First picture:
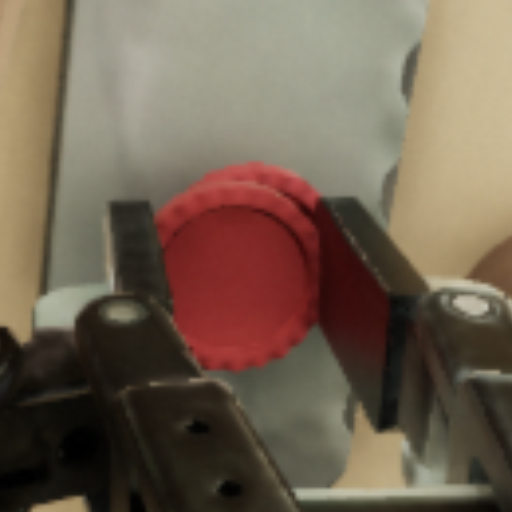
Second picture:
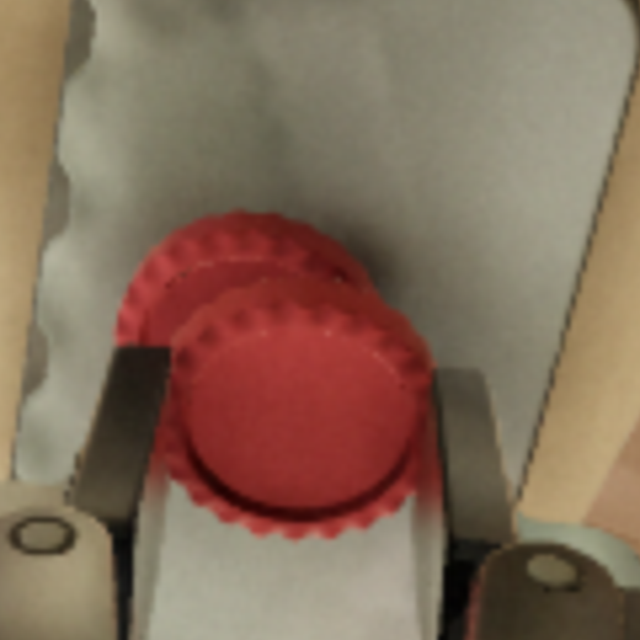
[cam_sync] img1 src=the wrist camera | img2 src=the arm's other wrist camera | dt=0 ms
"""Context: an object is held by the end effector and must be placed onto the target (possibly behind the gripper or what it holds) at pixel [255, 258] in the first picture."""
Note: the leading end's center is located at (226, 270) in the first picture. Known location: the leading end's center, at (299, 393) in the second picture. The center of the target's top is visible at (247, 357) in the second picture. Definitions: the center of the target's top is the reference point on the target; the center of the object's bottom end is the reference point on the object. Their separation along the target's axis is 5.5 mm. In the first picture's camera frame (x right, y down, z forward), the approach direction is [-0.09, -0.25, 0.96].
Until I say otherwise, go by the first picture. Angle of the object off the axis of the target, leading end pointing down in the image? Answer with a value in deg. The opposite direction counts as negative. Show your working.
Leading end at (226, 270)
10 mm back along its center line: (237, 289)
If it were straight, that would be at (242, 293)
The difference has a component of 4.6 px up in the image
At about 5.76 px/mm, that's 4.6 / 5.76 = 0.8 mm
Its back end leans asin(0.8 / 10) = 5° that way, so its leading end points down in the image
Final answer: 5

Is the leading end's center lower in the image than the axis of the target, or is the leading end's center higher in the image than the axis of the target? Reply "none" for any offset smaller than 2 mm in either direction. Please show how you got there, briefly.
Leading end at (226, 270), target at (255, 258)
Gap along the axis ≈ 5.5 mm
Pushed straight on, it lands at (218, 258)
Its miss has a component of 1.5 px up in the image
Scale that way ≈ 5.31 px/mm
Offset = 1.5 / 5.31 = 0.3 mm
Final answer: none

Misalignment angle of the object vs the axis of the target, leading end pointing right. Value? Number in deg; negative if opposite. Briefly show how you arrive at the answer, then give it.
Leading end at (226, 270)
10 mm back along its center line: (237, 289)
If it were straight, that would be at (242, 293)
The difference has a component of 5.2 px left
At about 6.07 px/mm, that's 5.2 / 6.07 = 0.9 mm
Its back end leans asin(0.9 / 10) = 5° that way, so its leading end points right
Final answer: 5
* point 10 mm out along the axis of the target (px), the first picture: (272, 280)
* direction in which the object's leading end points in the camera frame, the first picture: [-0.01, -0.18, 0.98]
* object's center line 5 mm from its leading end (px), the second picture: (298, 421)
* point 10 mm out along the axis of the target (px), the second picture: (235, 404)
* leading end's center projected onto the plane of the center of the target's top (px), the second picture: (304, 367)

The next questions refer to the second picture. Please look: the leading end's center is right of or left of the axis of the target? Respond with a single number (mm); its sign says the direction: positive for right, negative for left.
6.7
